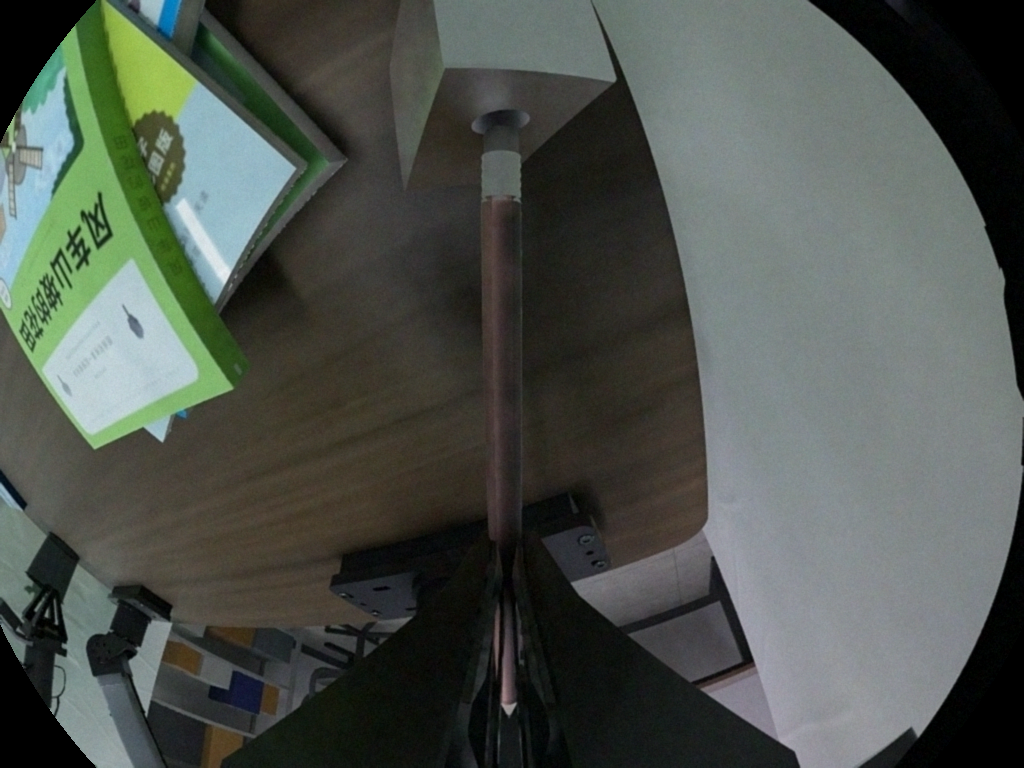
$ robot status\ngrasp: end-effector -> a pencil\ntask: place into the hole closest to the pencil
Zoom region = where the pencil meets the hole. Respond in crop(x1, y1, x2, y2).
crop(370, 70, 580, 280)
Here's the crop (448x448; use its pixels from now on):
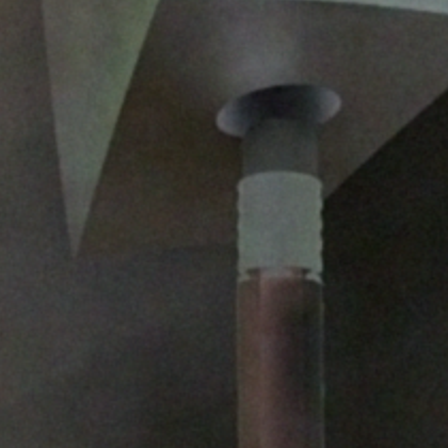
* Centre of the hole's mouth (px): (278, 112)
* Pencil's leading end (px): (279, 128)
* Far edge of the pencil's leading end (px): (282, 141)
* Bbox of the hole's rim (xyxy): [216, 83, 340, 138]
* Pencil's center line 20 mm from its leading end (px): (280, 327)
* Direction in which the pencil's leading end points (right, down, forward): [-0.01, -0.97, -0.24]
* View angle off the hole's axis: 64 degrees
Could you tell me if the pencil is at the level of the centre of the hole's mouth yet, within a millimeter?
Yes
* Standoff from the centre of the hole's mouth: 1 mm
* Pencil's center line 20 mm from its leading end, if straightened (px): (315, 323)
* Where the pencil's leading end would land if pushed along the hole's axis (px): (278, 121)
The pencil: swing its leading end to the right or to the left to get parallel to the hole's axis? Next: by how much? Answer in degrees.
Left, 9 degrees
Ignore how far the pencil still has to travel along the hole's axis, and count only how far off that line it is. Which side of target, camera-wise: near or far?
Far.
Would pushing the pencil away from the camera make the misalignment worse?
Yes
